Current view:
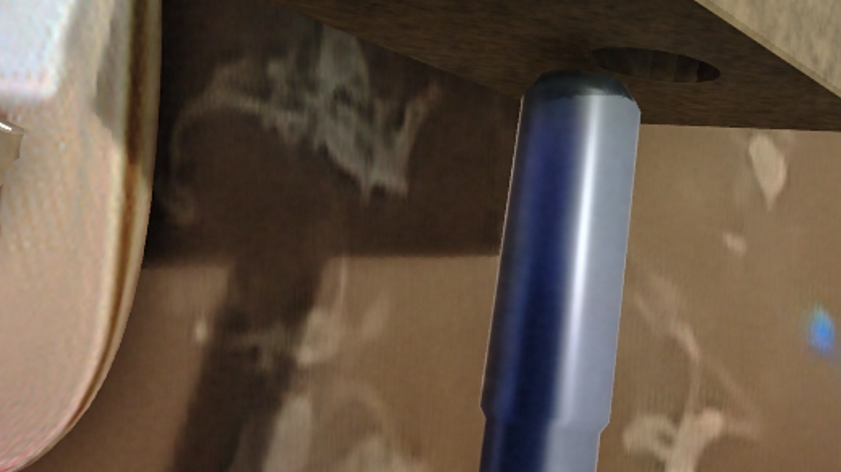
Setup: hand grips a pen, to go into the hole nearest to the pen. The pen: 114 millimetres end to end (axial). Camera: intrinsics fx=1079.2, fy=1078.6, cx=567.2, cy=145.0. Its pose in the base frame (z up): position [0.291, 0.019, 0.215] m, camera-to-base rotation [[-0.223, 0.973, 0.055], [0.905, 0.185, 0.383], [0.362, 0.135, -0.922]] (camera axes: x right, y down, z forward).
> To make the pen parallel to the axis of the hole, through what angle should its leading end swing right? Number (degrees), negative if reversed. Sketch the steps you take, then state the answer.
Leading end at (583, 83)
30 mm back along its center line: (549, 369)
If it were straight, that would be at (542, 367)
The difference has a component of 8.5 px right
At about 9.86 px/mm, that's 8.5 / 9.86 = 0.9 mm
Its tail end leans asin(0.9 / 30) = 2° that way, so its leading end points left
So: 2
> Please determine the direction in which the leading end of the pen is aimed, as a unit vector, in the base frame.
[-0.95, 0.02, -0.30]
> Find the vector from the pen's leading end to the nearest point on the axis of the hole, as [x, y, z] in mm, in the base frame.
[-0.5, 6.6, 2.5]
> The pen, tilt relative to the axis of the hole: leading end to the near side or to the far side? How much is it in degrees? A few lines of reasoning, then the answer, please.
If it were straight, the pen would be seen about 79° from end-on
It's seen about 73° from end-on
Its tail end leans 79 - 73 = 6° to the near side, so its leading end points to the far side
So: Far side, 6°
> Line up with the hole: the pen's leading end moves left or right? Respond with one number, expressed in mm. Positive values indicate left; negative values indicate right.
-7.0
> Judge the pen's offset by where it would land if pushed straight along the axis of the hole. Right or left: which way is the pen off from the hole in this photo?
It's off to the left.
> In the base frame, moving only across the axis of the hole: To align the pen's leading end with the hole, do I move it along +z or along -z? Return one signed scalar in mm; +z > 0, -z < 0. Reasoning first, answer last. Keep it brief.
Move right ≈ 7.0 mm, along [-0.09, 0.91, 0.41]
Move to the far side ≈ 0.5 mm, along [0.18, 0.42, -0.89]
z: 7.0 × 0.41 + 0.5 × -0.89 = 2.4 mm
So: 2.4
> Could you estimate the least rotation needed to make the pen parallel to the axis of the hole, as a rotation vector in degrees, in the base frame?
[0, 6, 1]
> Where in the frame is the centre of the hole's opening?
(653, 65)
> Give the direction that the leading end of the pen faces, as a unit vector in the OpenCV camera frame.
[0.12, -0.96, 0.23]
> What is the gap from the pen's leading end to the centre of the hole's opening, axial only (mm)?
3.1 mm
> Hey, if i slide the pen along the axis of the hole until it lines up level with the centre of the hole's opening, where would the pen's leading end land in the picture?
(588, 55)
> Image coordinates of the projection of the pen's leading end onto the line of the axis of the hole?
(649, 93)
